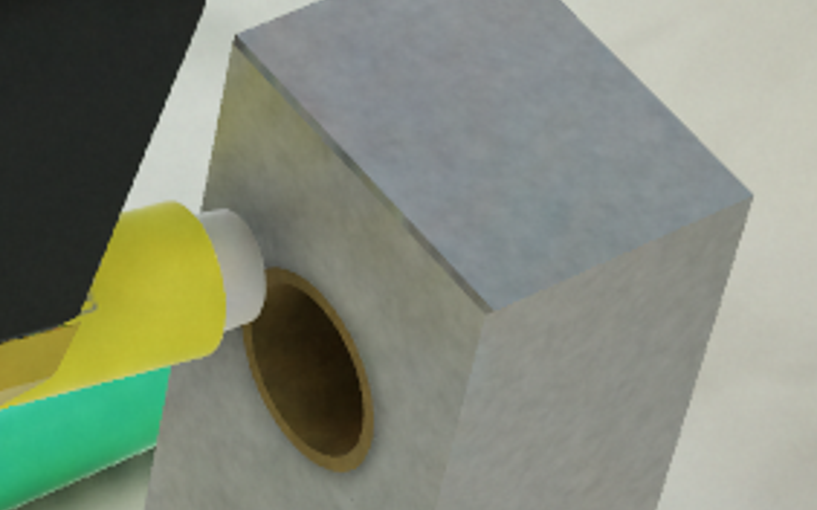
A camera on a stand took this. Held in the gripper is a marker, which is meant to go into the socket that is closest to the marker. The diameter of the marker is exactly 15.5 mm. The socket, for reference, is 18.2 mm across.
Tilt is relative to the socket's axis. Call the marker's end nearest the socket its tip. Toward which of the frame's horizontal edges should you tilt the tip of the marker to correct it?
Toward the top edge

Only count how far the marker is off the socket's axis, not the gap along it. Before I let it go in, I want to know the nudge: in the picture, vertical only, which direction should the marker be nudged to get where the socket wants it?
Down

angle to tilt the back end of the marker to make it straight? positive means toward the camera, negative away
+3°

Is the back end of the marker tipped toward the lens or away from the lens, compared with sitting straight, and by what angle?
Away from the lens, 3°

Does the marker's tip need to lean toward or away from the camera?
It needs to lean away from the camera.
